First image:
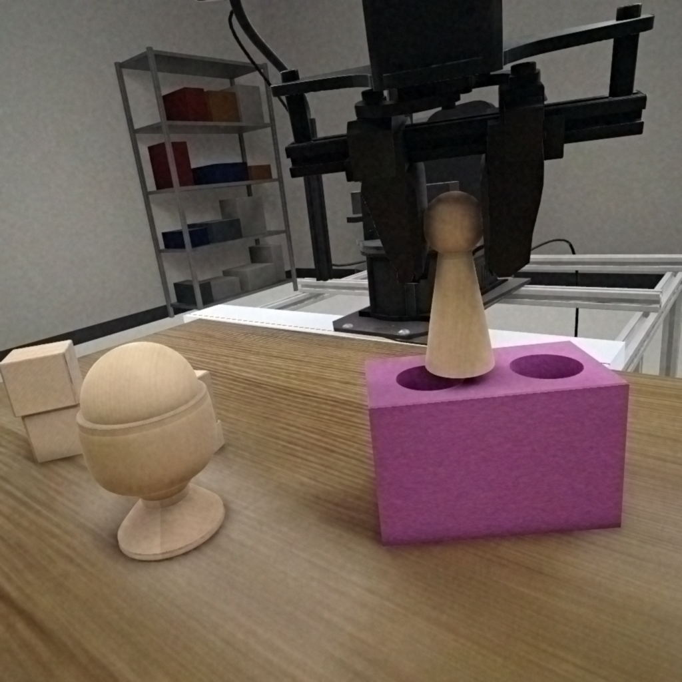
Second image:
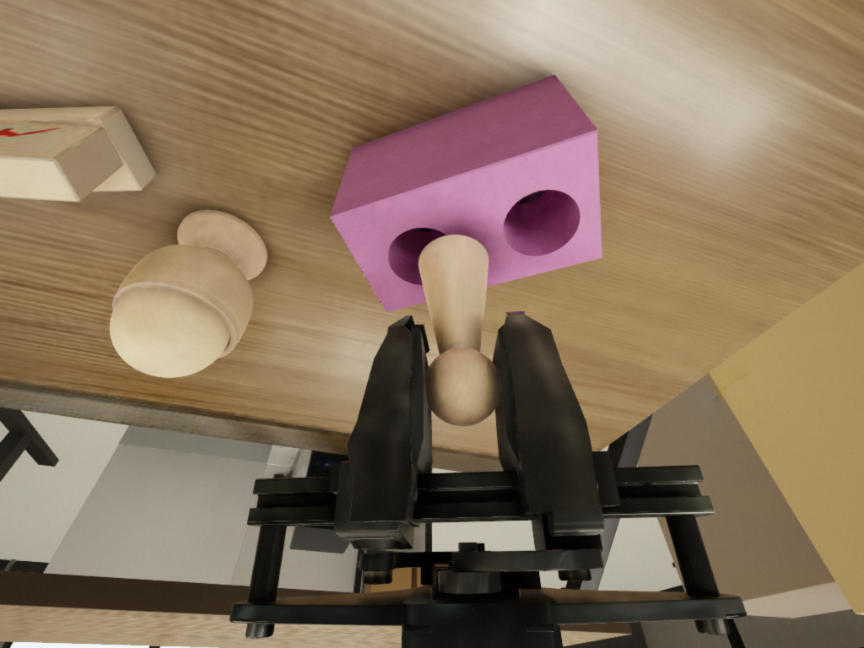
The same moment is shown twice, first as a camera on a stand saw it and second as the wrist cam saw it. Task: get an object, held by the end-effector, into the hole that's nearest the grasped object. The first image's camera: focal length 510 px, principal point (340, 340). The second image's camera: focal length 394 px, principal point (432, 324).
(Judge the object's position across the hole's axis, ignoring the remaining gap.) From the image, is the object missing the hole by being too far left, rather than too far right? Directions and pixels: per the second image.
No

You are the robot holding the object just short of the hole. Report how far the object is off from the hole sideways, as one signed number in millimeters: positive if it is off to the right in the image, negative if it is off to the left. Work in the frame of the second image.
+10.6 mm

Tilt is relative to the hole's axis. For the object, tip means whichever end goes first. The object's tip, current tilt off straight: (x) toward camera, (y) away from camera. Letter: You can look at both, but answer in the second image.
x

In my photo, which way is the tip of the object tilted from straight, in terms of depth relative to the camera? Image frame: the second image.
Toward the camera

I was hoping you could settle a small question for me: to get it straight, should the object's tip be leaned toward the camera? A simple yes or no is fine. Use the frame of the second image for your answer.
No

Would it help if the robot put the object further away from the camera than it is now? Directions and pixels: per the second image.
Yes

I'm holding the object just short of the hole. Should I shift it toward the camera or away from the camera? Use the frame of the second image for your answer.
I should shift it away from the camera.
